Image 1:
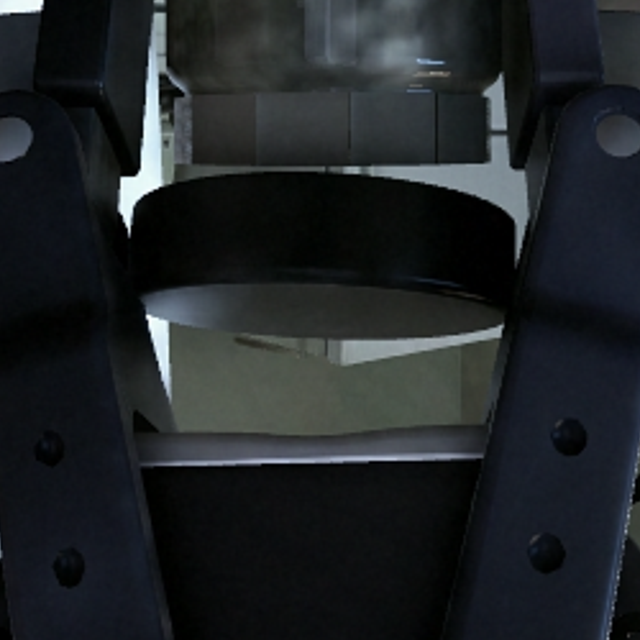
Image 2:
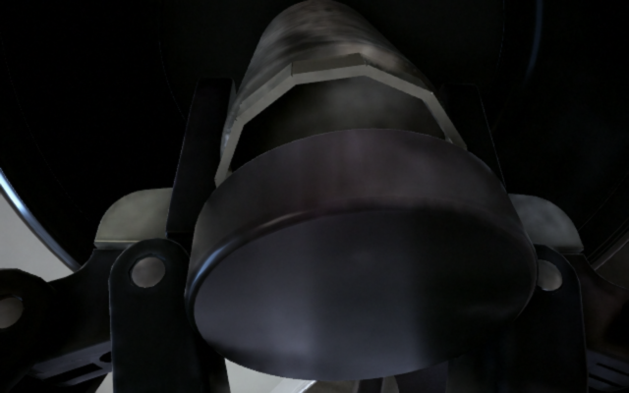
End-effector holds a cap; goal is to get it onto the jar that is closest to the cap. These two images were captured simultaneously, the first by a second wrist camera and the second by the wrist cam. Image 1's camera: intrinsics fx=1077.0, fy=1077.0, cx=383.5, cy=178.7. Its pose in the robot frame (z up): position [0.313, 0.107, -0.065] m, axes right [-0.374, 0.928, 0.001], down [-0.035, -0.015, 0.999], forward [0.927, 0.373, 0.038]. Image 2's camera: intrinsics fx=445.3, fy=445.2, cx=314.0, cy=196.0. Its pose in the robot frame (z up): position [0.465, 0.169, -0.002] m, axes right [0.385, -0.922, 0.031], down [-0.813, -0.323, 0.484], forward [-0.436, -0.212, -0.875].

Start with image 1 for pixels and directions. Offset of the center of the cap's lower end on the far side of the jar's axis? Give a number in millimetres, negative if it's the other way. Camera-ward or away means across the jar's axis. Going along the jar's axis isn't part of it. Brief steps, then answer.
Image 1: leading end at (325, 222), jar at (335, 162)
Image 2: leading end at (351, 248), jar at (342, 192)
Let g be the gap along the axis, d the offset away from image 1's camera, and s the offset to the right in image 1
s ≈ -1.2 mm
In image 1 it looks 7.1 mm out along the axis: 1.0 g - 0.02 d = 7.1
In image 2 it looks 8.3 mm out along the axis: 0.48 g - 0.85 d - 0.22 s = 8.3
Solving: g = 7.0 mm, d = -5.5 mm
Answer: -5.5
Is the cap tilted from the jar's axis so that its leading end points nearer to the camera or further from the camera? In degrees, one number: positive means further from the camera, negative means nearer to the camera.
18
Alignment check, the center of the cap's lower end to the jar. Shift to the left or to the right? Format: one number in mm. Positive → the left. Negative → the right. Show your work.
Leading end at (325, 222), jar at (335, 162)
Gap along the axis ≈ 7.0 mm
Pushed straight on, it lands at (325, 163)
Its miss has a component of 9.7 px to the left
Scale that way ≈ 8.32 px/mm
Offset = 9.7 / 8.32 = 1.2 mm
Answer: -1.2
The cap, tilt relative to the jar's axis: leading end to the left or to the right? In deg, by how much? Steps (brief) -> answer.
Leading end at (325, 222)
10 mm back along its center line: (321, 306)
If it were straight, that would be at (326, 306)
The difference has a component of 4.0 px to the left
At about 8.56 px/mm, that's 4.0 / 8.56 = 0.5 mm
Its tail end leans asin(0.5 / 10) = 3° that way, so its leading end points to the right
Answer: Right, 3°
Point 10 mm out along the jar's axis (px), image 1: (335, 243)
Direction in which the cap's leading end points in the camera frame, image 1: [0.03, -0.96, 0.27]
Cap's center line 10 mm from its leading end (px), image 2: (360, 310)
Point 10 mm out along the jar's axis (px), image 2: (349, 228)
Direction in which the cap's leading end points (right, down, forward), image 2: [-0.06, -0.73, 0.68]
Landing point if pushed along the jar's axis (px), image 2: (346, 223)
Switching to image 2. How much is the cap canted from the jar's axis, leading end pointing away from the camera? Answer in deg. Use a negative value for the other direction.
-18
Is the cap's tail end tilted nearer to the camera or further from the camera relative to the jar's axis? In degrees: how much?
Further, 18°
